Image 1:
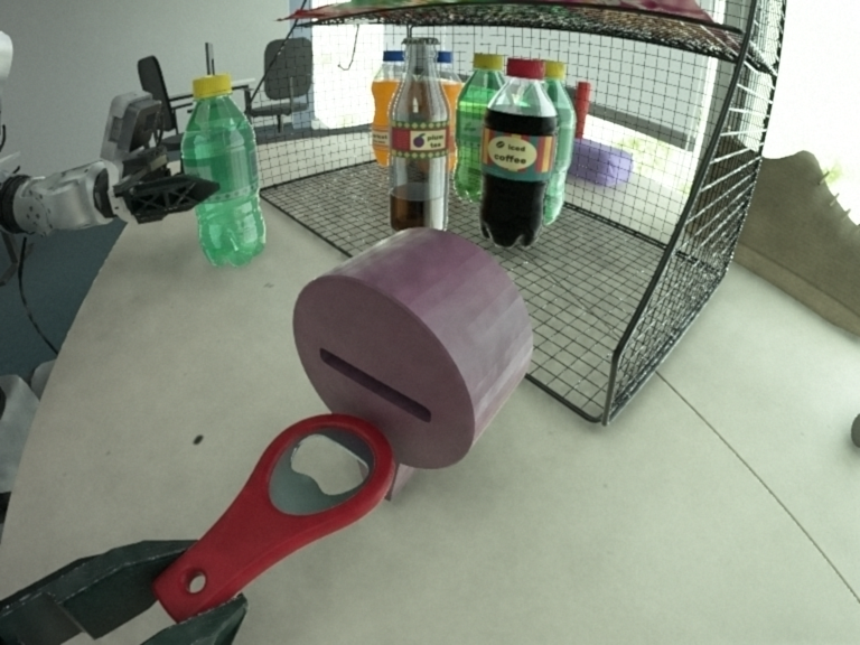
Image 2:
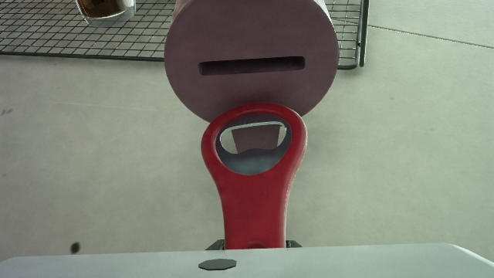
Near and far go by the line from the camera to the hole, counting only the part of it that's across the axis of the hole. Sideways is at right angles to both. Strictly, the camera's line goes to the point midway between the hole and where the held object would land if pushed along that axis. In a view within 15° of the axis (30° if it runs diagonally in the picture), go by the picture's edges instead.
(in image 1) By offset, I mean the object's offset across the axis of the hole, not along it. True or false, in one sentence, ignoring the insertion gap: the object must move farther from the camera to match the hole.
False, it must not move farther from the camera.
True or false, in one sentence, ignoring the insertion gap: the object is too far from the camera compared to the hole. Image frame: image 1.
True, it is too far from the camera.
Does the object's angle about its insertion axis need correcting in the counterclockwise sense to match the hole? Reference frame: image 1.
No.
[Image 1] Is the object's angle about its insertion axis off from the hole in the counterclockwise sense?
Yes.
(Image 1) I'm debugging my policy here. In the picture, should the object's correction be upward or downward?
Upward
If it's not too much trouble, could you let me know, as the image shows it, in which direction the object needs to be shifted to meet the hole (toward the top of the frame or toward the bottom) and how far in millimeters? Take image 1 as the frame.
Toward the top of the frame, 10.3 mm
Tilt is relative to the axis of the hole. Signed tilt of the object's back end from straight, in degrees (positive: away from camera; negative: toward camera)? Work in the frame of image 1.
+1.8°
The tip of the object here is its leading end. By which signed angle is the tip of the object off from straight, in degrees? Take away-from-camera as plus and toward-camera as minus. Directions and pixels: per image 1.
-1.8°
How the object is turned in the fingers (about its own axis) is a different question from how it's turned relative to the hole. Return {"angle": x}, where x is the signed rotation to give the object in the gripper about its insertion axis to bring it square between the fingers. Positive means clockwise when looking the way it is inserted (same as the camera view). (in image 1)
{"angle": 6.0}
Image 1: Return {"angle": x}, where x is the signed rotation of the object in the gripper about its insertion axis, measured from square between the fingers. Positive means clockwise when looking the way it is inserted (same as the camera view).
{"angle": -6.0}
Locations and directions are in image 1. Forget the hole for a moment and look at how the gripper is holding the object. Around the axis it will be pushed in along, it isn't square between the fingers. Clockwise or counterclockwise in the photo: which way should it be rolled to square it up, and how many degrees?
clockwise, 6.0 degrees
